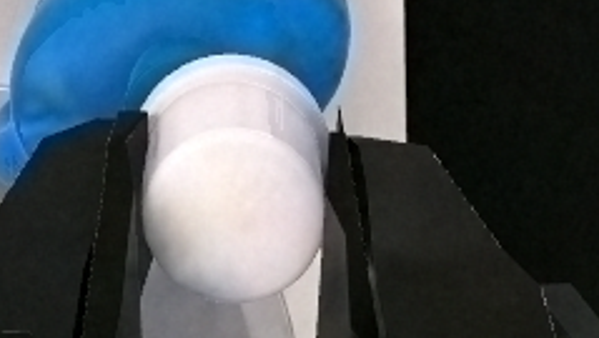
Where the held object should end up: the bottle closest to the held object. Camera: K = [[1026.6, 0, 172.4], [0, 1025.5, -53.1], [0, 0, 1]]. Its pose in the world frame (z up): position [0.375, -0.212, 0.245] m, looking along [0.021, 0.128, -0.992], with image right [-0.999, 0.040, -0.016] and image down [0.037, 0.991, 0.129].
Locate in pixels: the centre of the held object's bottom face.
[230, 148]
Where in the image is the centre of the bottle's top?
[182, 114]
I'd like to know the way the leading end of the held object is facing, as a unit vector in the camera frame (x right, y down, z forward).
[0.04, -0.13, 0.99]
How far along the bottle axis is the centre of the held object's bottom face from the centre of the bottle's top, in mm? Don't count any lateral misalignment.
0.9 mm
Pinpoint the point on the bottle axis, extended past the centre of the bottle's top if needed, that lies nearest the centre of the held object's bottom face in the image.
[182, 116]
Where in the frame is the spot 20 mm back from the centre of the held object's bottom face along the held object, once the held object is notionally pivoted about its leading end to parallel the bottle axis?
[237, 207]
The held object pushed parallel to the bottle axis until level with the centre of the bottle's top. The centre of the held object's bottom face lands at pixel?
[230, 146]
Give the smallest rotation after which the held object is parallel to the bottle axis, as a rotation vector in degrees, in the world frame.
[0, -1, 0]
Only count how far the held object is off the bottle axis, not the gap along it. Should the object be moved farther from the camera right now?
No
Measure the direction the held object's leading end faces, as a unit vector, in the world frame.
[-0.02, 0.00, -1.00]
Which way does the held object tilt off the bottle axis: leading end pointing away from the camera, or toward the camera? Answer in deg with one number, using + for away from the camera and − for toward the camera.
0.0
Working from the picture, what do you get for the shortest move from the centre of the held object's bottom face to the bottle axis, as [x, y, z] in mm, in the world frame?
[6.0, -4.5, 0.0]
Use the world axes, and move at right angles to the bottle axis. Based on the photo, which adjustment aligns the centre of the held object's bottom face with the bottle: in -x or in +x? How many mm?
+x, 6.0 mm
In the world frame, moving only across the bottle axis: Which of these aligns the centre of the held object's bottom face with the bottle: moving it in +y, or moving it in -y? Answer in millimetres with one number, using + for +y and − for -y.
-4.5
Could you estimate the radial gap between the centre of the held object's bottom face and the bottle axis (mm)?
7.6 mm
